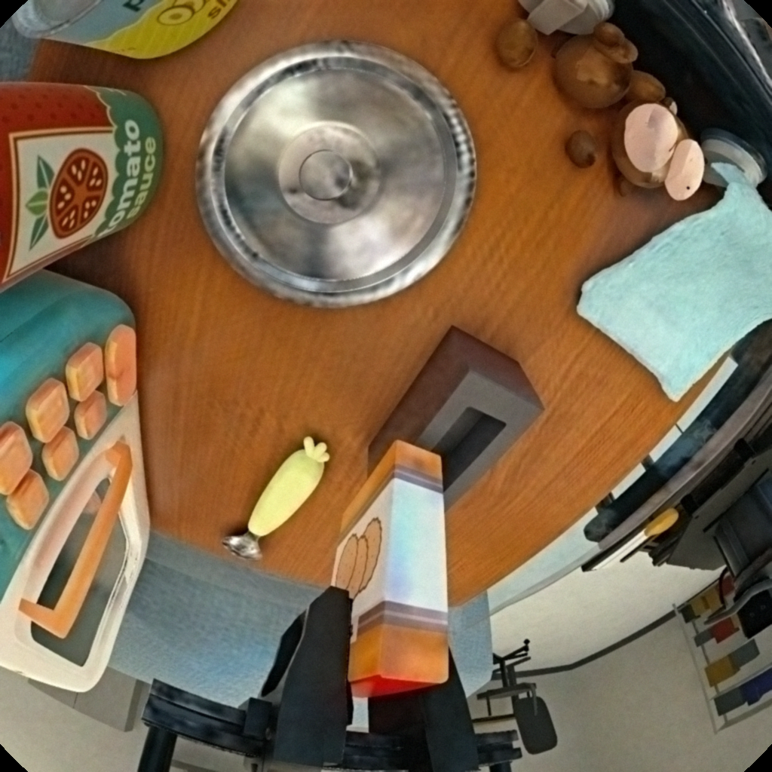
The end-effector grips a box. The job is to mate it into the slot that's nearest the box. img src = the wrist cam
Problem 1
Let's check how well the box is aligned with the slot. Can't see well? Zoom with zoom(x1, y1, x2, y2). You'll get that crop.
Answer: zoom(170, 382, 560, 772)
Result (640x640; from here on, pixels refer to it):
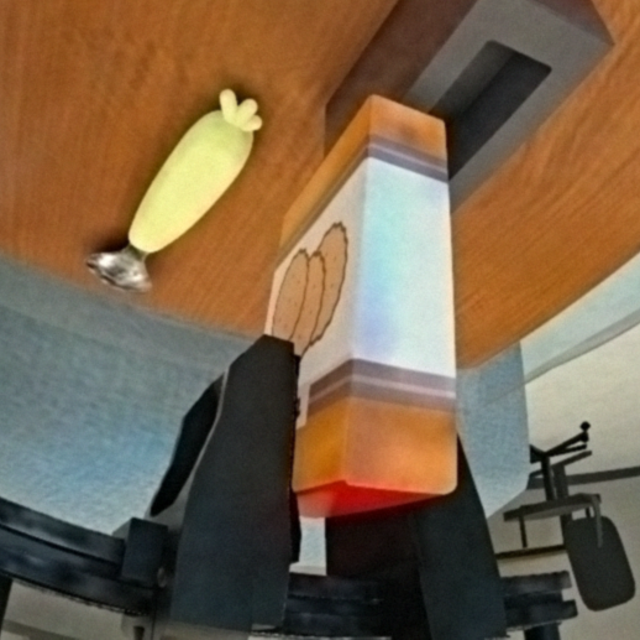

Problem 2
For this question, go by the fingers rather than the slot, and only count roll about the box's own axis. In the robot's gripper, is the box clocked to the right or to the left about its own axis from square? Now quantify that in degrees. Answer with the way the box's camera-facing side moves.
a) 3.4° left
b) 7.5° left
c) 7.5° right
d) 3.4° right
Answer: a

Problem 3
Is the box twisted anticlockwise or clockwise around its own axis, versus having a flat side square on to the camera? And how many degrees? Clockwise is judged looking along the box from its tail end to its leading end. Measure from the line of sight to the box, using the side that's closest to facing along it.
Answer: 22.6° clockwise

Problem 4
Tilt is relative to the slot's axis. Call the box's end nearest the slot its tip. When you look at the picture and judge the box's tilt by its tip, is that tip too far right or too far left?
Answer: The tip is too far right.

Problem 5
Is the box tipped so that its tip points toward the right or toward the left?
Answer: Its tip points toward the right.

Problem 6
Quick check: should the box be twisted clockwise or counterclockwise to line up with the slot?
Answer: clockwise

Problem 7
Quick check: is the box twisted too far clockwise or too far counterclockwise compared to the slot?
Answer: counterclockwise

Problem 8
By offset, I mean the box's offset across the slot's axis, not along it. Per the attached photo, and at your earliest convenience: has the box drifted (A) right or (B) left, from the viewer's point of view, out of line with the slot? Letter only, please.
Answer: B

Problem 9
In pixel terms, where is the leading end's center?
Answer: (357,171)

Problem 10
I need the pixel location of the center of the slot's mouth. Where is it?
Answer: (459,126)

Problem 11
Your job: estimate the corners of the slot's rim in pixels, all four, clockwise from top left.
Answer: (489,38), (554,68), (435,195), (374,175)

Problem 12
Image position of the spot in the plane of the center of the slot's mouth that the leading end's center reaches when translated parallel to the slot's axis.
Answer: (356,131)
